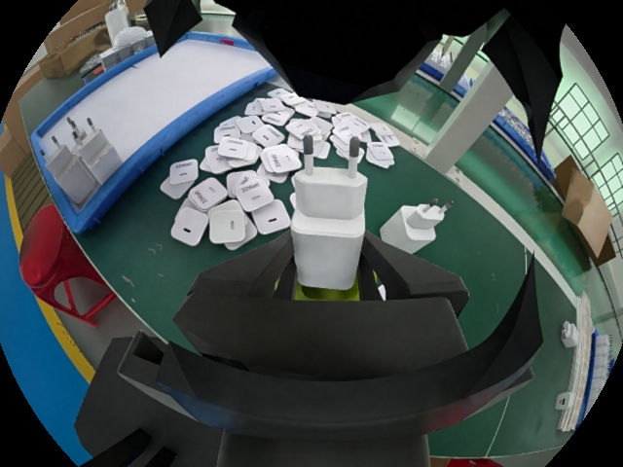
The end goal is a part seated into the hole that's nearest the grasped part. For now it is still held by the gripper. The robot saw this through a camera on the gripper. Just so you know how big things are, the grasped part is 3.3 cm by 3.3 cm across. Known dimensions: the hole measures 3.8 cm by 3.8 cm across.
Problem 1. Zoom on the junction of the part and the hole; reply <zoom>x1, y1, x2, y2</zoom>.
<zoom>230, 70, 490, 330</zoom>
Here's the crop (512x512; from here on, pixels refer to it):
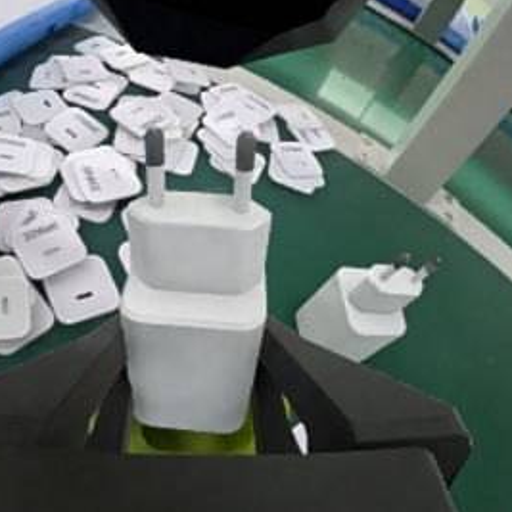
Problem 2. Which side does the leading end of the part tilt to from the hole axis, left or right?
right
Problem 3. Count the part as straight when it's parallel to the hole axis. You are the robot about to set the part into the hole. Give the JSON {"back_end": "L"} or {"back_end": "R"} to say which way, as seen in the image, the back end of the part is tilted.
{"back_end": "L"}
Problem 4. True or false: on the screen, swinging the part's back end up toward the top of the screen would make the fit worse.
True
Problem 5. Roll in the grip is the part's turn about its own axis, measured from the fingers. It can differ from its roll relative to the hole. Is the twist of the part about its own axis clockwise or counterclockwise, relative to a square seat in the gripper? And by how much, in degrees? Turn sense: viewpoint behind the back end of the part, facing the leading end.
clockwise, 6 degrees
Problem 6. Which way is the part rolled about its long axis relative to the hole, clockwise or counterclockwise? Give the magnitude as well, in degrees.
clockwise, 9 degrees
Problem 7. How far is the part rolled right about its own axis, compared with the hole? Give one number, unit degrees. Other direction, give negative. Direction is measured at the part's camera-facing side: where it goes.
-9
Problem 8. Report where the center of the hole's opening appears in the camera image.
(198, 396)
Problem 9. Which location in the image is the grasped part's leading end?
(192, 385)
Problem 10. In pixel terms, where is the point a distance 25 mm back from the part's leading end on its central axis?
(194, 329)
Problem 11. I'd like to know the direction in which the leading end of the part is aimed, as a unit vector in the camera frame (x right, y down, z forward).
[0.03, 0.71, 0.71]
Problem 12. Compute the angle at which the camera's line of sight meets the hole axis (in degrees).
22 degrees
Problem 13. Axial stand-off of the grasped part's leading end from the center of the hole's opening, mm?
11.9 mm
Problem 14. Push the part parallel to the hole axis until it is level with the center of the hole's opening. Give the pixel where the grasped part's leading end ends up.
(183, 395)
